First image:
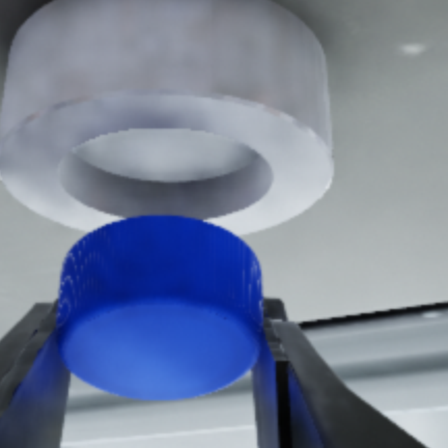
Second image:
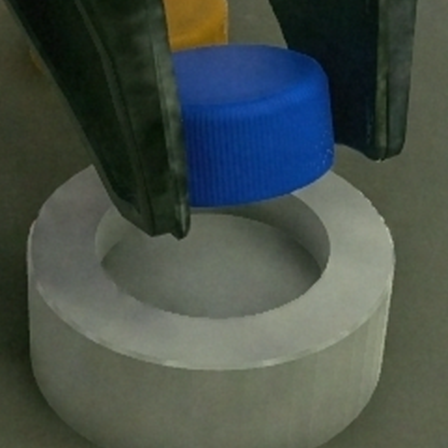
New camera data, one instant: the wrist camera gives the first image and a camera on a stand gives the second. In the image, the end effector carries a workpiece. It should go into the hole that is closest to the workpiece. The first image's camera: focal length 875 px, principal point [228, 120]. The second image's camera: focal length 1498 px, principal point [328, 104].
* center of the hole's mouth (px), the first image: [166, 180]
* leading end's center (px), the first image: [162, 278]
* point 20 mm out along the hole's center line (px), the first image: [162, 299]
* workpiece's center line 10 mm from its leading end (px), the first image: [160, 334]
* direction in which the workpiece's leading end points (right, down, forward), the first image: [-0.03, -0.70, 0.71]
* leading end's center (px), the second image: [225, 163]
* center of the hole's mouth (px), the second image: [213, 240]
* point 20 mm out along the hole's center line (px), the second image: [219, 129]
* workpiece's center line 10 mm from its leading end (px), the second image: [219, 96]
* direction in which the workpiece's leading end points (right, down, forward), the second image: [0.06, 0.94, 0.33]
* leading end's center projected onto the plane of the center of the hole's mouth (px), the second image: [220, 250]
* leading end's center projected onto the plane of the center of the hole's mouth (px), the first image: [164, 186]
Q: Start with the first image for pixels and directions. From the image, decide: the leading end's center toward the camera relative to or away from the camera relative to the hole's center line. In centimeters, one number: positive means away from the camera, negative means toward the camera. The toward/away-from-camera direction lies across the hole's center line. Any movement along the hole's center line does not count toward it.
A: 0.3
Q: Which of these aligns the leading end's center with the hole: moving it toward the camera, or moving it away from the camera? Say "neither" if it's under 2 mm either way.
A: toward
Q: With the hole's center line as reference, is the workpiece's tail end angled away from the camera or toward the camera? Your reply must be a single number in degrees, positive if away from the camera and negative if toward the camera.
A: -16
